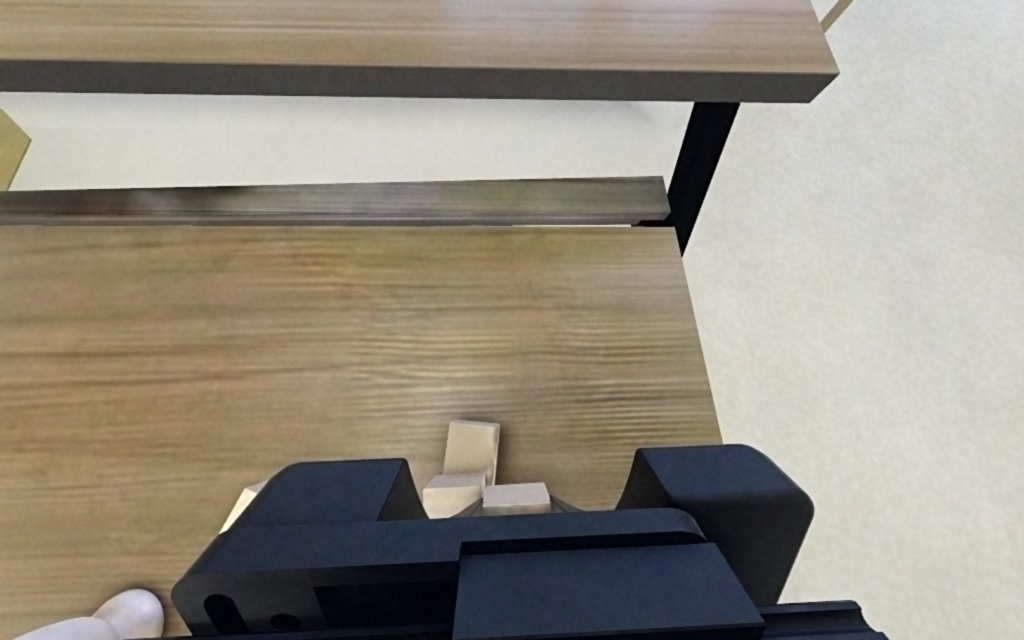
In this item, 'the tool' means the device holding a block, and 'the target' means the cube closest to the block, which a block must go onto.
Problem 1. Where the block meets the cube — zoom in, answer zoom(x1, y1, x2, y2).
zoom(360, 330, 670, 640)
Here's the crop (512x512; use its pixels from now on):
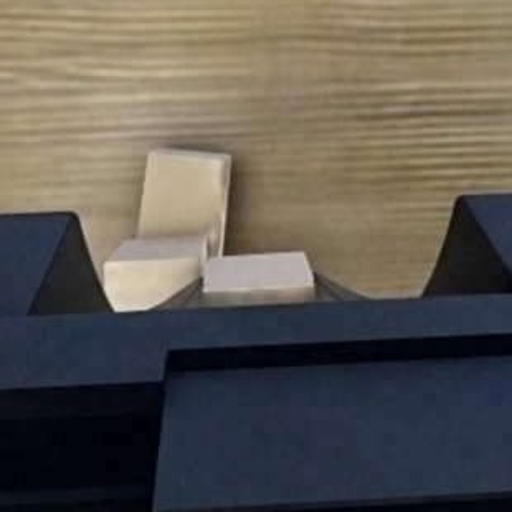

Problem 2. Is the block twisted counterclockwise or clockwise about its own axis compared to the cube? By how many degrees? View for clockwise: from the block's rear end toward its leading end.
Clockwise, 0.3 degrees

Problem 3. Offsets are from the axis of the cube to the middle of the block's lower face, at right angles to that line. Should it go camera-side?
No.

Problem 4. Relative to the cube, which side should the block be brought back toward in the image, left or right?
Left

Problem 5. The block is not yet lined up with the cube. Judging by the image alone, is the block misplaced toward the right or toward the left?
Toward the right
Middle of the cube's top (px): [152, 314]
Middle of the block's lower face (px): [258, 308]
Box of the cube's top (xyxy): [101, 256, 204, 375]
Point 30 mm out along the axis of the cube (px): [133, 360]
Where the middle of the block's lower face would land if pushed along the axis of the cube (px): [258, 306]
